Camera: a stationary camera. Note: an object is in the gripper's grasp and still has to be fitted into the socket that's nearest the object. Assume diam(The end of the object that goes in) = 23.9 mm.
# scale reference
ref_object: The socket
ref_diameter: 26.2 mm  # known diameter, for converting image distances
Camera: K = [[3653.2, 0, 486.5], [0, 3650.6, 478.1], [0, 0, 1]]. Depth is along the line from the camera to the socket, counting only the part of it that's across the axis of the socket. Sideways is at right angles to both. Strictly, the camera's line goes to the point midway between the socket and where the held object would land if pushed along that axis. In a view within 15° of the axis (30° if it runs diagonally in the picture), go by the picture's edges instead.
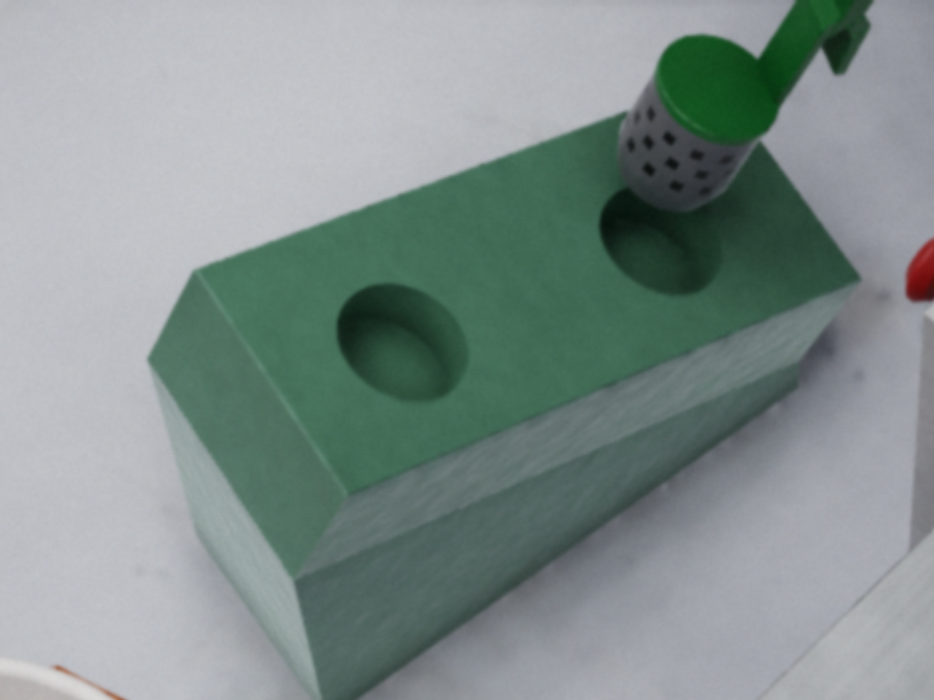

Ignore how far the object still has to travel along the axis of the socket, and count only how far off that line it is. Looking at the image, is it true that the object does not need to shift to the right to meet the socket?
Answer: No
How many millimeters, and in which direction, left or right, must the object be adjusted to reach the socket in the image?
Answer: 7.1 mm, right
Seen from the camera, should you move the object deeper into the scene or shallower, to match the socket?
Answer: Shallower
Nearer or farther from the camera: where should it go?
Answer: nearer
